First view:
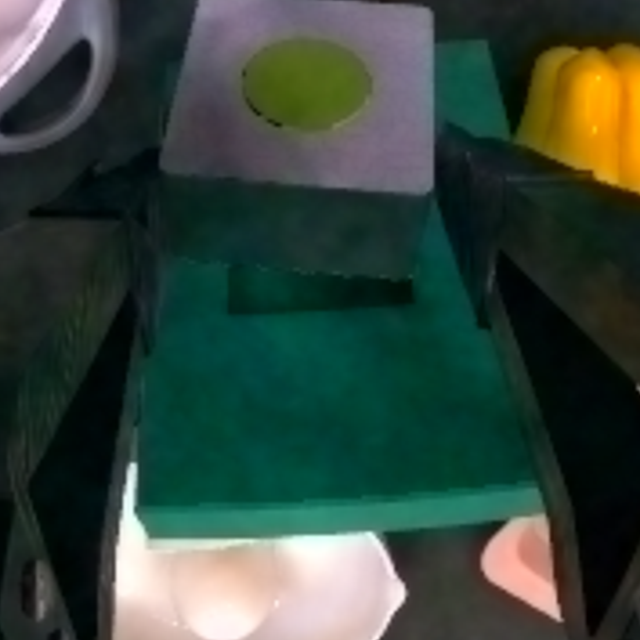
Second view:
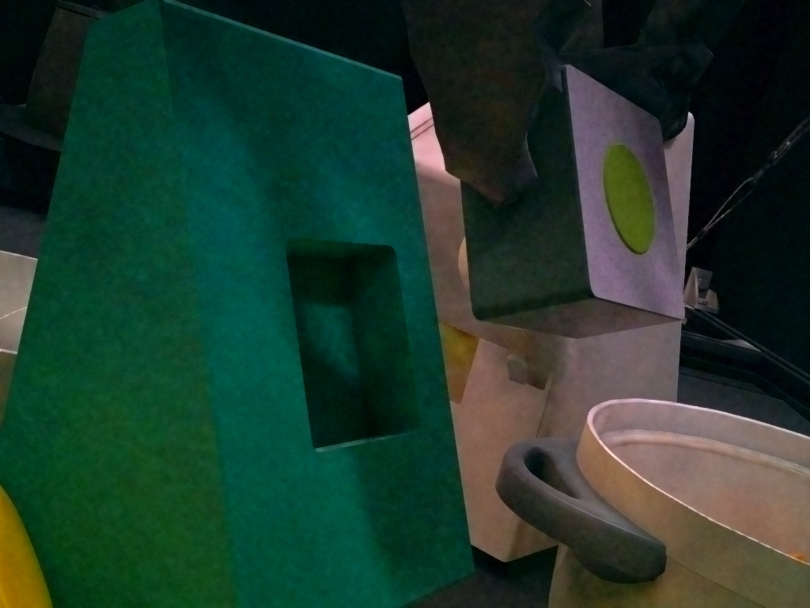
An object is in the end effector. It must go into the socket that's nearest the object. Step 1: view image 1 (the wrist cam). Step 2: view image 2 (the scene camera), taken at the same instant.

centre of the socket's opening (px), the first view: (316, 228)
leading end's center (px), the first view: (302, 175)
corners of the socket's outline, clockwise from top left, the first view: (222, 161), (401, 149), (422, 303), (219, 316)
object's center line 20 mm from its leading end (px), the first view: (306, 88)
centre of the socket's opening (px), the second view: (357, 341)
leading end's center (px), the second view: (517, 226)
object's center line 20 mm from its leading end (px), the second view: (623, 200)
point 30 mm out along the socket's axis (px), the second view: (500, 315)
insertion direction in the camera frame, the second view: [-0.85, 0.16, 0.50]
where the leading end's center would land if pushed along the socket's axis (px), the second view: (351, 263)
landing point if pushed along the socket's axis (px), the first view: (311, 293)

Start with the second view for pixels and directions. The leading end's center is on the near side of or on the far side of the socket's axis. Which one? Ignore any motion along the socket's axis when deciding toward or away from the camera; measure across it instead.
far side

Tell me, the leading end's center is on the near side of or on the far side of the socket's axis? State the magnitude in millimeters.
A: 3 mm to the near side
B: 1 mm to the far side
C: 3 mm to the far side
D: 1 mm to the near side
C

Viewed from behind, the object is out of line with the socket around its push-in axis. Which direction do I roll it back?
Counterclockwise

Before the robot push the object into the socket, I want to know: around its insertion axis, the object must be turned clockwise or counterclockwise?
Counterclockwise

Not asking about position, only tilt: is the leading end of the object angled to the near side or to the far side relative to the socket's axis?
far side

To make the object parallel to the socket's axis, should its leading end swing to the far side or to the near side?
near side

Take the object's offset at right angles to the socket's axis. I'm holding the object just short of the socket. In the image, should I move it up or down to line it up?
down

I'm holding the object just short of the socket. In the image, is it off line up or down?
up

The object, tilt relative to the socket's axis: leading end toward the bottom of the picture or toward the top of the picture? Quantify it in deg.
down, 1°

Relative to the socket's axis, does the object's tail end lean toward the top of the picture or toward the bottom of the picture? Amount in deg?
up, 1°

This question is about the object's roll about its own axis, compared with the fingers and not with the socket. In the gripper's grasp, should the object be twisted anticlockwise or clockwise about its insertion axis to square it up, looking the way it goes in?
Anticlockwise

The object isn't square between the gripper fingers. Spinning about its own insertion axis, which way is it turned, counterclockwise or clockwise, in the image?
clockwise

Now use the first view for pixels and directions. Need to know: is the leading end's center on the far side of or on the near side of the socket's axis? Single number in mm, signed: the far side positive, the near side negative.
-15

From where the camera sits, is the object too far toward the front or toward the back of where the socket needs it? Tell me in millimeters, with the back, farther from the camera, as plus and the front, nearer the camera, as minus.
-15 mm
